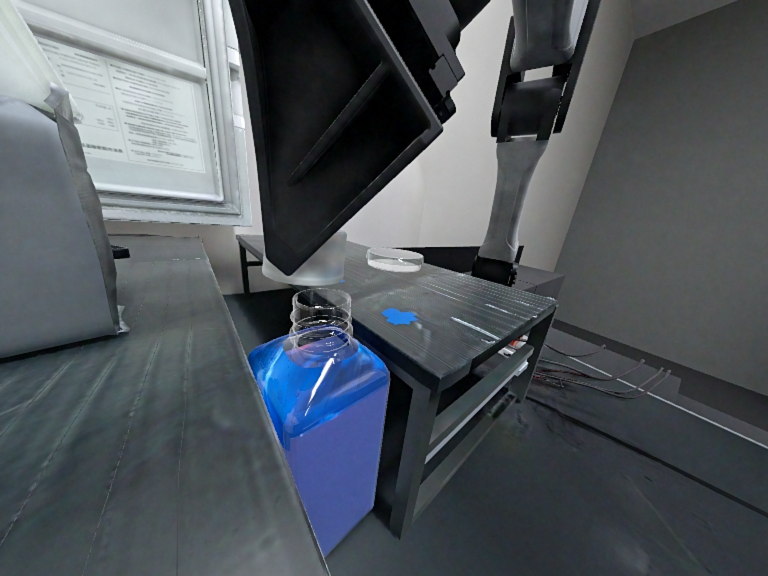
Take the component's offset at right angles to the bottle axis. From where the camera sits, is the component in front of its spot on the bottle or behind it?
in front

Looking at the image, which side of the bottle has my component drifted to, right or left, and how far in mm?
Left, 9.5 mm

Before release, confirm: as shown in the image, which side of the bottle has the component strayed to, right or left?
Left

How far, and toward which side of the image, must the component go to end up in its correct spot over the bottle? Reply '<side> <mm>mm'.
right 9.5mm

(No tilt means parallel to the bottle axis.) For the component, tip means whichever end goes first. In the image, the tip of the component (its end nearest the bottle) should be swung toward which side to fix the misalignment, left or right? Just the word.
right

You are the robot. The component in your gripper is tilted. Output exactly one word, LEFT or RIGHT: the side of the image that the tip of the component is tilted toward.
LEFT
